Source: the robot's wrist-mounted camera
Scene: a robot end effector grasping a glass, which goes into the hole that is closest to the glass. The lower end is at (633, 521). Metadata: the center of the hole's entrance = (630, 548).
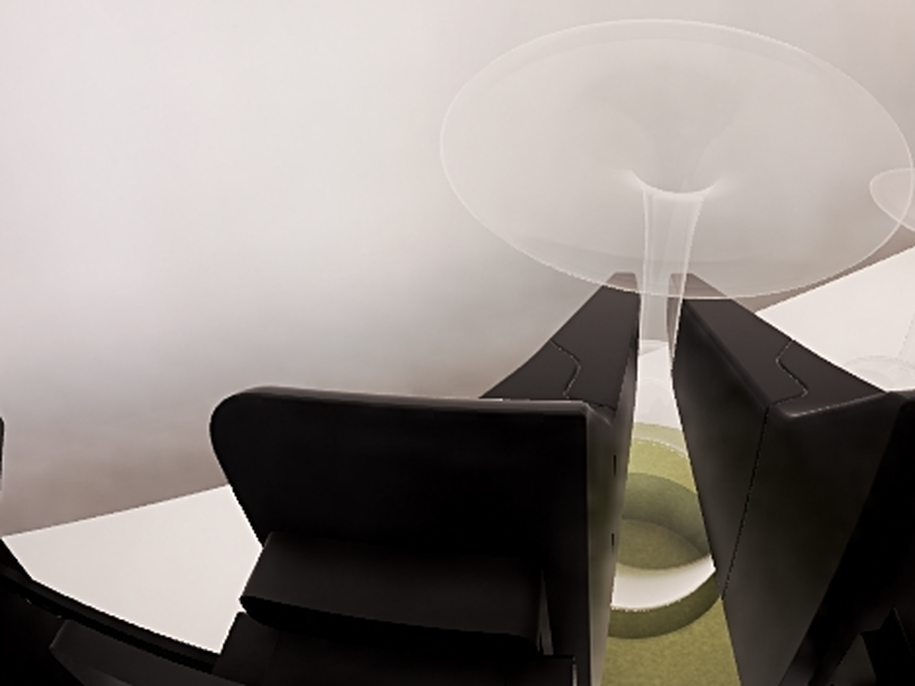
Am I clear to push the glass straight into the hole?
No. Tilt the glass's tail end 15.3° to the far side, pivoting on its lower end. Then slide it straight in.
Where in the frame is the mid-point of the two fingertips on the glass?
(646, 299)
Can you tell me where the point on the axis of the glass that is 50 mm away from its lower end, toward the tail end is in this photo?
(642, 443)
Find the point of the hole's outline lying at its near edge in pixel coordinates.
(619, 638)
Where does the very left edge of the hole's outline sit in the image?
(529, 535)
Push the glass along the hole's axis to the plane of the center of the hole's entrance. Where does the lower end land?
(630, 549)
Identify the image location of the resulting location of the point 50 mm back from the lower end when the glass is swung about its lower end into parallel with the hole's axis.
(646, 396)
